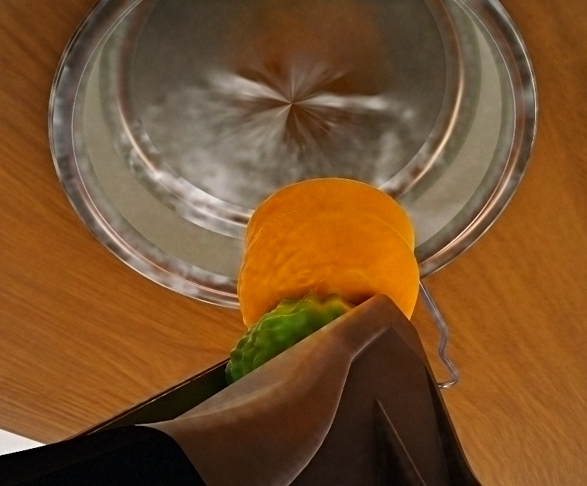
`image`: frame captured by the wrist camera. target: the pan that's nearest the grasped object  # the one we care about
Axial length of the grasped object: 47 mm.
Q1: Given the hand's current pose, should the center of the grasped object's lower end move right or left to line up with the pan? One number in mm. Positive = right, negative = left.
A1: -5.1
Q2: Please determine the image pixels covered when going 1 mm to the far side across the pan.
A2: 3.7
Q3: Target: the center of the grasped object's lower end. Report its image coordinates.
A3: (328, 243)
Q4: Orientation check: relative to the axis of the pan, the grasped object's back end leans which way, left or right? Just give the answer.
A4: Left
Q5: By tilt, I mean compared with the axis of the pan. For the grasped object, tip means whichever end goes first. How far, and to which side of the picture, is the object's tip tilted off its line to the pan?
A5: 5° to the right
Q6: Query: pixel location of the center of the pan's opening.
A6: (297, 178)
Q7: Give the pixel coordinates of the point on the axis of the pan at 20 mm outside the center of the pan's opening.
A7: (303, 250)
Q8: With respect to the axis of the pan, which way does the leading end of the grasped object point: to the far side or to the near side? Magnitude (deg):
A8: 6° to the far side
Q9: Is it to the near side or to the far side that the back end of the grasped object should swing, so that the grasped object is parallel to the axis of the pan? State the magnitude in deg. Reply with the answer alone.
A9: 6° to the far side
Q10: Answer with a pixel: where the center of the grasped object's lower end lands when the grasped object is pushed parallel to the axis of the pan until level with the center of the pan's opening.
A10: (326, 231)
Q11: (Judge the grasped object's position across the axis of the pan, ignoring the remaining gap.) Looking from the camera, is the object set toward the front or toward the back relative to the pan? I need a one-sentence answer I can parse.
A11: It is set toward the back.
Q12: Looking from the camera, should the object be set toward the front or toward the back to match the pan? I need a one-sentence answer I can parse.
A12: It should be set toward the front.
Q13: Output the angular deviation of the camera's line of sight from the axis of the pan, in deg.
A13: 41
